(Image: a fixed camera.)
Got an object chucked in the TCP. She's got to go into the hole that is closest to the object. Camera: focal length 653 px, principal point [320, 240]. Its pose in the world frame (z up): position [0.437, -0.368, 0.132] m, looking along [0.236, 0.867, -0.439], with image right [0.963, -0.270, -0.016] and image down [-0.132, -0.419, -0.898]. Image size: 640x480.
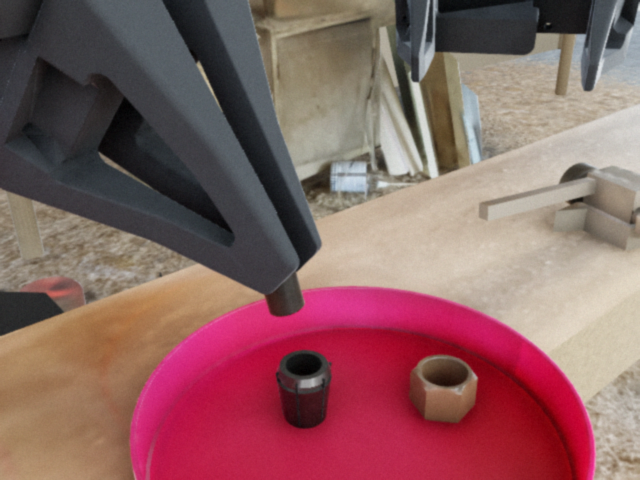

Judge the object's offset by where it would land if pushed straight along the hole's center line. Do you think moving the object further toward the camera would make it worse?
Yes
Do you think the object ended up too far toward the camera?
Yes
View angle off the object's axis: 67°
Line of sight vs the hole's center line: 53°
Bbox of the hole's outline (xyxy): [285, 353, 321, 375]
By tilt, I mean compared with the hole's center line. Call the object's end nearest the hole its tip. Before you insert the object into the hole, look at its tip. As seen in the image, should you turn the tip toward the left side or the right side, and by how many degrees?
The left side, 13 degrees
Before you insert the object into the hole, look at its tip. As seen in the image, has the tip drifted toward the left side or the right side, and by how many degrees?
The right side, 13 degrees
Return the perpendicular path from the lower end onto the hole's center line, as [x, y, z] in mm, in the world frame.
[4.5, 2.8, 0.0]
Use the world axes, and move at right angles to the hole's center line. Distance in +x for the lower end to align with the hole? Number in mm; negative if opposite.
+5
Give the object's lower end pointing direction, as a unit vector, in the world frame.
[0.18, -0.18, -0.97]
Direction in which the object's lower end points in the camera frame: [0.24, 0.92, 0.32]
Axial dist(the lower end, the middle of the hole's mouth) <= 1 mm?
No
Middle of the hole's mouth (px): [303, 364]
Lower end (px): [287, 308]
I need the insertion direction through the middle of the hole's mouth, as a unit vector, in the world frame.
[0.00, 0.00, -1.00]
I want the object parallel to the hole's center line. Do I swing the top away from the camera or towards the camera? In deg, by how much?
Towards, 8°
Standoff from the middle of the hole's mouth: 21 mm
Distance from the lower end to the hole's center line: 5 mm
